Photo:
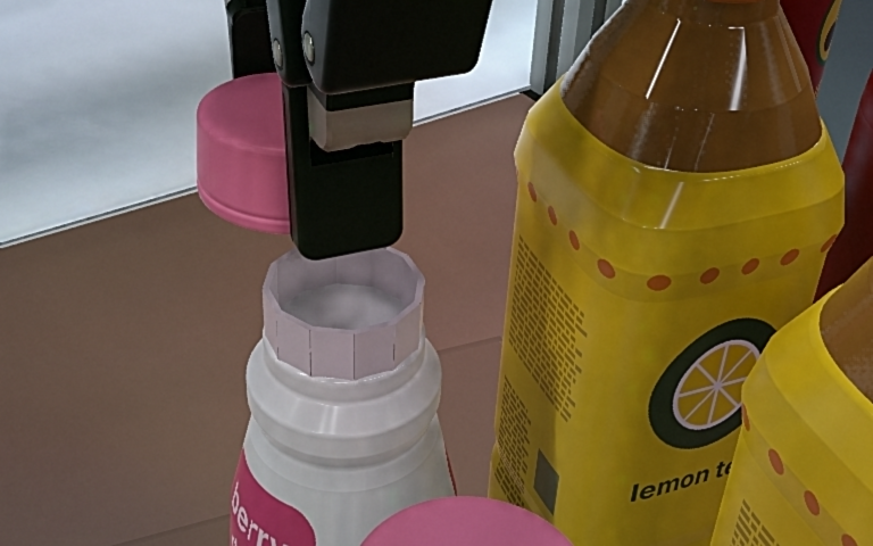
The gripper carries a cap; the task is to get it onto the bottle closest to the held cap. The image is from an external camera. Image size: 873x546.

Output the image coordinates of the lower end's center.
(291, 189)

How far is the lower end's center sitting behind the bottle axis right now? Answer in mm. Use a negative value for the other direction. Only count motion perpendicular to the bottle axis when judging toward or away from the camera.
16.5

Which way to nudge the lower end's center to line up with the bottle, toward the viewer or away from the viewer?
Toward

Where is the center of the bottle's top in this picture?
(344, 283)

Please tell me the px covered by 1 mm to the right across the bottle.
4.8

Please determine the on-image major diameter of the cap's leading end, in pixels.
187

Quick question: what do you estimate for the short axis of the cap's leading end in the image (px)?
90

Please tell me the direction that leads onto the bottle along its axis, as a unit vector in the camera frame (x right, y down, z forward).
[-0.04, 0.80, 0.59]

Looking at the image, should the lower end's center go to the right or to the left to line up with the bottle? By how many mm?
10.7 mm right

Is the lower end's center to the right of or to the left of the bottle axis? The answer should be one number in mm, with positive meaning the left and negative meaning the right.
10.7

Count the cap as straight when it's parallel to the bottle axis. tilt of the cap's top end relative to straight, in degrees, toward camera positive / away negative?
-4°

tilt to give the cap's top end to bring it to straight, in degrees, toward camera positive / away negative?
+4°

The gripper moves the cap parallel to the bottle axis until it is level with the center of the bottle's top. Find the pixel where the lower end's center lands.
(293, 238)

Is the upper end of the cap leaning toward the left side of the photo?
No

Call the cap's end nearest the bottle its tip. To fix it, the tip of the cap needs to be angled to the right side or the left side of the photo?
It needs to be angled to the right side.
